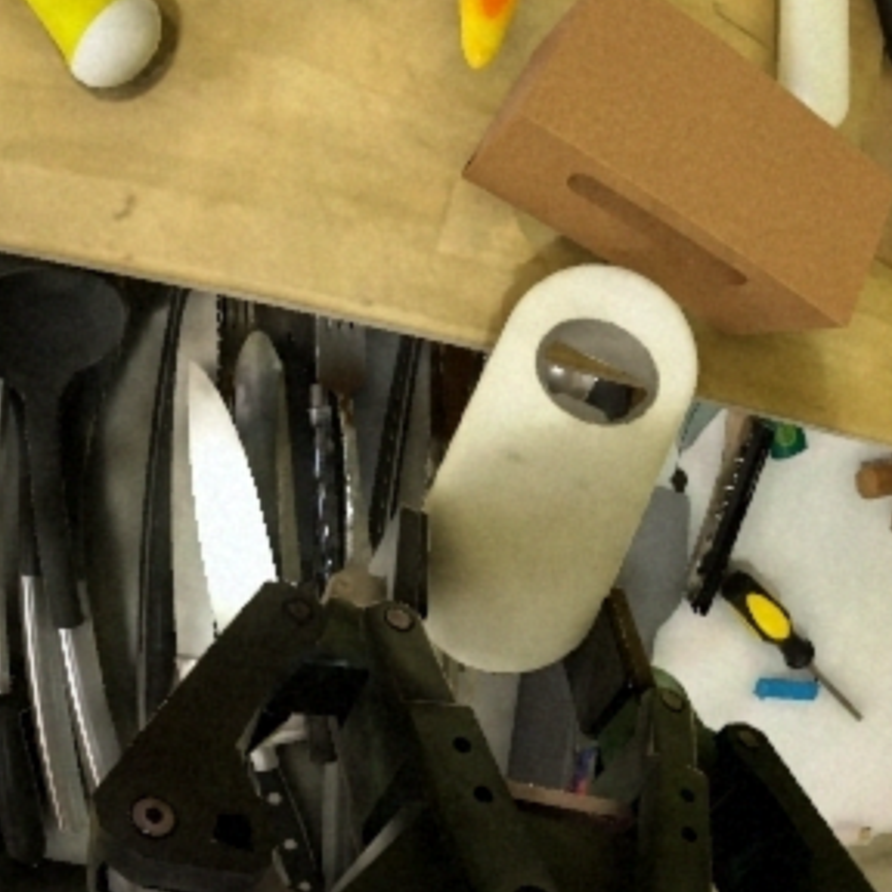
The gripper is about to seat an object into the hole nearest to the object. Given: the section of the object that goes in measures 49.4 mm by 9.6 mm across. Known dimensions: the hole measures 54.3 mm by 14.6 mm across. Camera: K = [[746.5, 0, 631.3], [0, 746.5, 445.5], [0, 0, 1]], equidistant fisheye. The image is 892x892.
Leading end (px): (639, 275)
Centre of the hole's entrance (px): (659, 232)
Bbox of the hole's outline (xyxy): [566, 174, 748, 285]
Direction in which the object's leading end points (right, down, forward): [0.40, -0.91, 0.11]
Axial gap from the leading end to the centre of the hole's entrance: 12.0 mm
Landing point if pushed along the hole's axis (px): (658, 235)

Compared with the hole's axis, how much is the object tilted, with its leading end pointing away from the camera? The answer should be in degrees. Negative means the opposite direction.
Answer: 0

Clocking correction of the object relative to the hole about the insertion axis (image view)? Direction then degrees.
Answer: CW 14 deg

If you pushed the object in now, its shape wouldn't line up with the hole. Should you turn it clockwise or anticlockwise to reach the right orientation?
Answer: Turn it clockwise.

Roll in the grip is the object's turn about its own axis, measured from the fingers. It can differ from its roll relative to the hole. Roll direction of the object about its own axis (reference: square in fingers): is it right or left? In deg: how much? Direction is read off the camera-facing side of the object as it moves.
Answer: Left, 13 degrees

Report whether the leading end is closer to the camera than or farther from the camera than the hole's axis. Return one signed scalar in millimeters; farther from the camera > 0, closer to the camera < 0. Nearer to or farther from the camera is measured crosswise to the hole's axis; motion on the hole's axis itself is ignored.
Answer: 2.5
